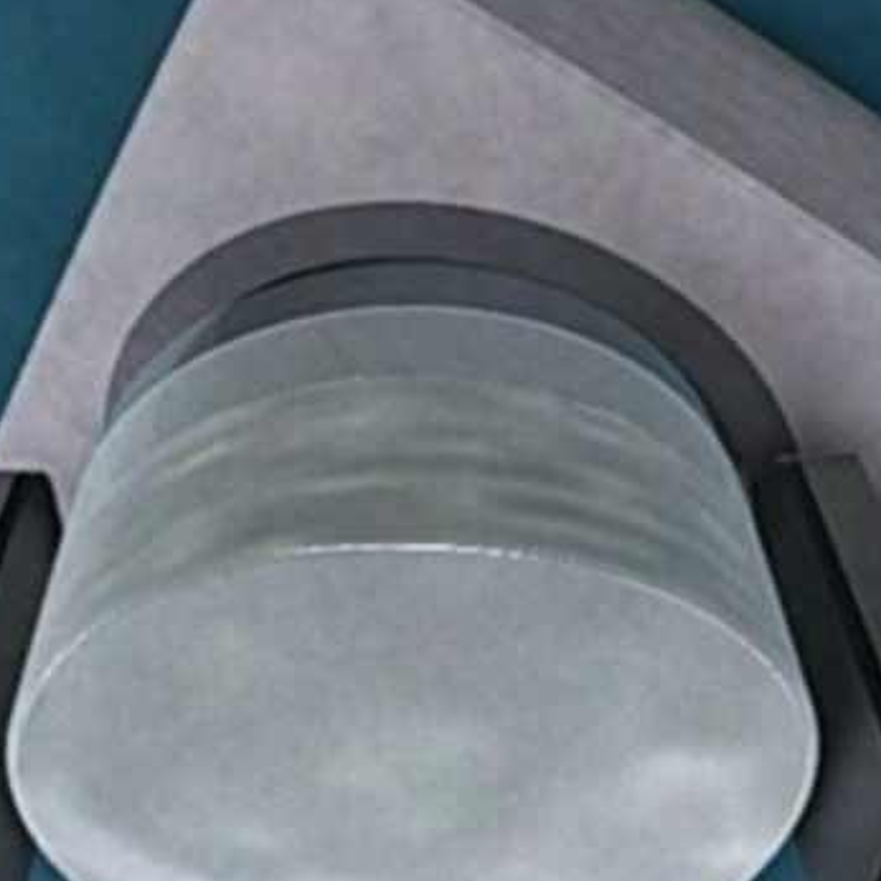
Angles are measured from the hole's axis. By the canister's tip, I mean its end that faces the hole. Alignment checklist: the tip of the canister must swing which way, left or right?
right
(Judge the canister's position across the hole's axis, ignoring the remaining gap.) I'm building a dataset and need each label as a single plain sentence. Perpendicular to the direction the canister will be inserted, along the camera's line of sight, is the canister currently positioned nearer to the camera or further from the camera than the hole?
It is positioned nearer to the camera.
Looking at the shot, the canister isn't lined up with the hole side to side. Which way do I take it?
Right
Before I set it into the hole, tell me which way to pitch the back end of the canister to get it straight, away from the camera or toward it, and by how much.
Away from the camera by 3°
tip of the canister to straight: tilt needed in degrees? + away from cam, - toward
-3°
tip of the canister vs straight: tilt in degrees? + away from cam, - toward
+3°
